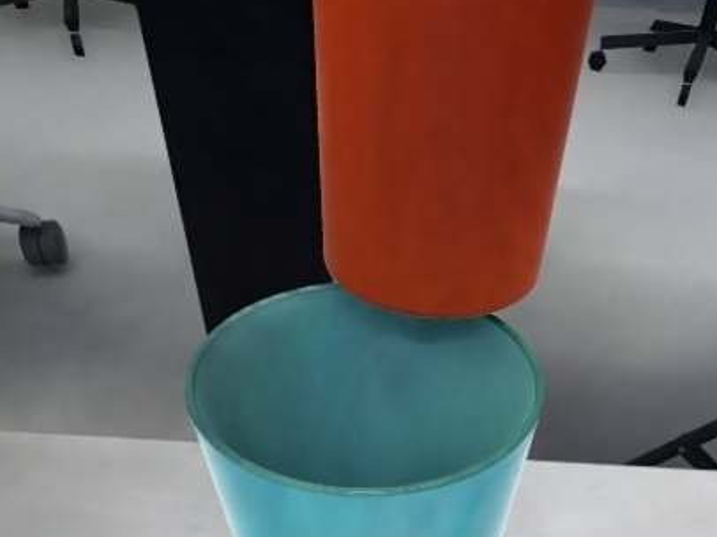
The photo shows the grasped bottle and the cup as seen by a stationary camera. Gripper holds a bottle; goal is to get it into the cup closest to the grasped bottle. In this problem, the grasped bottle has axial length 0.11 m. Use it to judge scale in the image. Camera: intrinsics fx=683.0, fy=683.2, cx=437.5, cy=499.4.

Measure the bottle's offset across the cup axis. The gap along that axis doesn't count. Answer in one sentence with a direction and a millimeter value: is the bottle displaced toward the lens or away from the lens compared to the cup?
It is displaced 25.4 mm away from the lens.
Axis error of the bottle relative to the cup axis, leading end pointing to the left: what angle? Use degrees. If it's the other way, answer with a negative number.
1
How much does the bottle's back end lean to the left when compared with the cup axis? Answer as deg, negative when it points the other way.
-1
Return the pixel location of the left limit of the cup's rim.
(197,362)
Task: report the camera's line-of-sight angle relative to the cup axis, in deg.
55°
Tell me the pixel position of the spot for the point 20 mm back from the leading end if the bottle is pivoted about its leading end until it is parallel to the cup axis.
(439,129)
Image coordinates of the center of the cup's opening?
(368,368)
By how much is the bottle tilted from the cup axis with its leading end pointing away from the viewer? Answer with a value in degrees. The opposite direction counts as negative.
-1
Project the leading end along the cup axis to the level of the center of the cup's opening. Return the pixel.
(431,278)
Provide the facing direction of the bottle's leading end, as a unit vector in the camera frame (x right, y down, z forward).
[-0.08, 0.70, 0.70]
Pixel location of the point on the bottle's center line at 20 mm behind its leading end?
(443,129)
